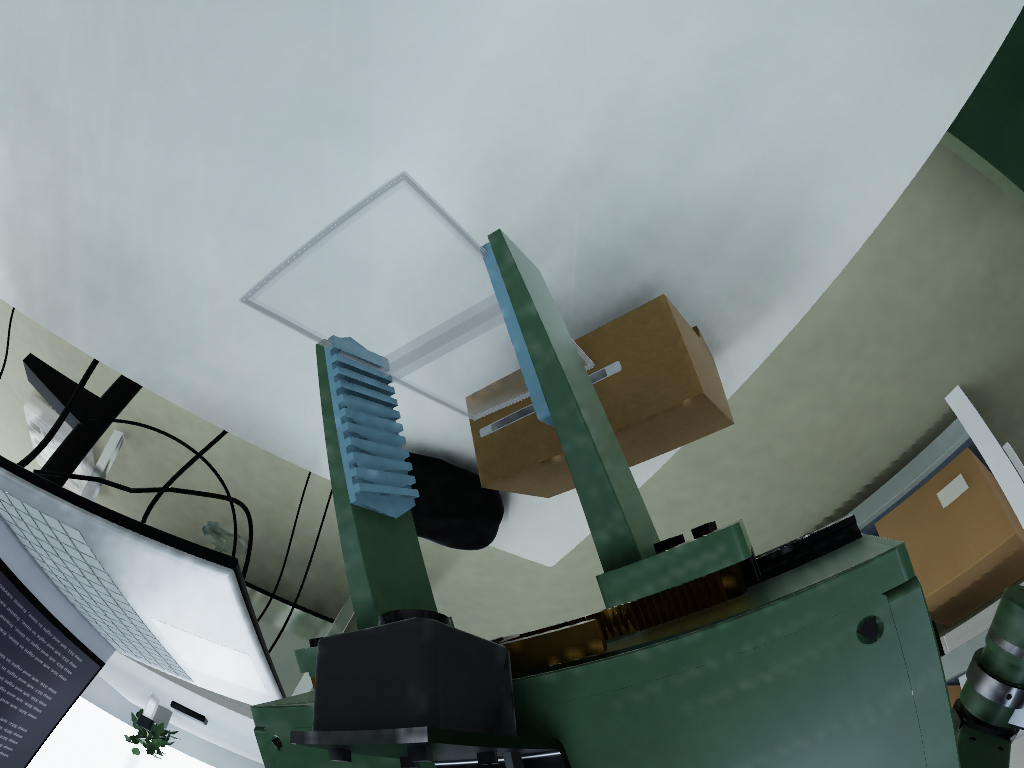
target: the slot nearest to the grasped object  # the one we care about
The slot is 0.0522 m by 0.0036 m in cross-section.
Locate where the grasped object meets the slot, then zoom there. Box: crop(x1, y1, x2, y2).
crop(0, 60, 570, 630)
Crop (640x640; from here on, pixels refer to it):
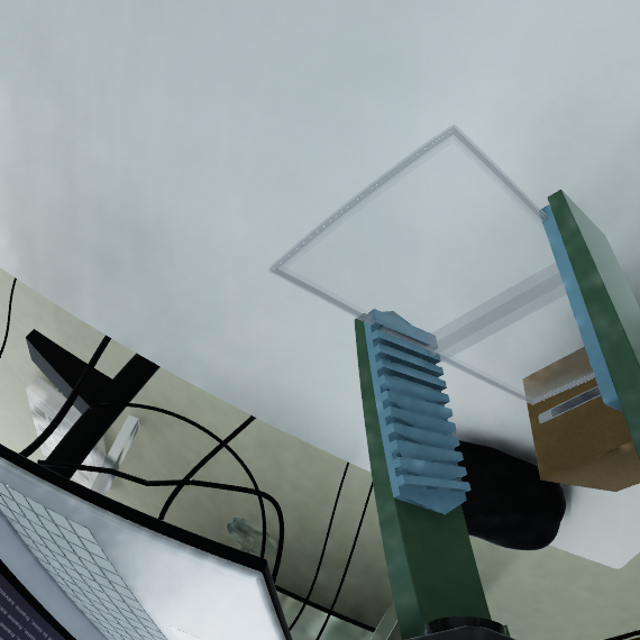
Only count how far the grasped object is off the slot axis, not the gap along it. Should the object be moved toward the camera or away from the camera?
toward the camera
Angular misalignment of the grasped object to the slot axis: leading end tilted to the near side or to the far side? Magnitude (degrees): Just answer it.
Far side, 6 degrees
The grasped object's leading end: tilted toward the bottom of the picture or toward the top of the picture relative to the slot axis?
Down
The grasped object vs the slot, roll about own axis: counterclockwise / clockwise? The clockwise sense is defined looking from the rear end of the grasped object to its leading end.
Counterclockwise
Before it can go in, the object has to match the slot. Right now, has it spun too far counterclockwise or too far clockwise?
counterclockwise
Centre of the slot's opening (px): [612, 383]
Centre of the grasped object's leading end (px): [597, 374]
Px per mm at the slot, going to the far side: 2.5
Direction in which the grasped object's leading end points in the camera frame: [0.46, 0.32, 0.83]
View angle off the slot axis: 35 degrees
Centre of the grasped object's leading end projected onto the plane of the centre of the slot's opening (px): [606, 378]
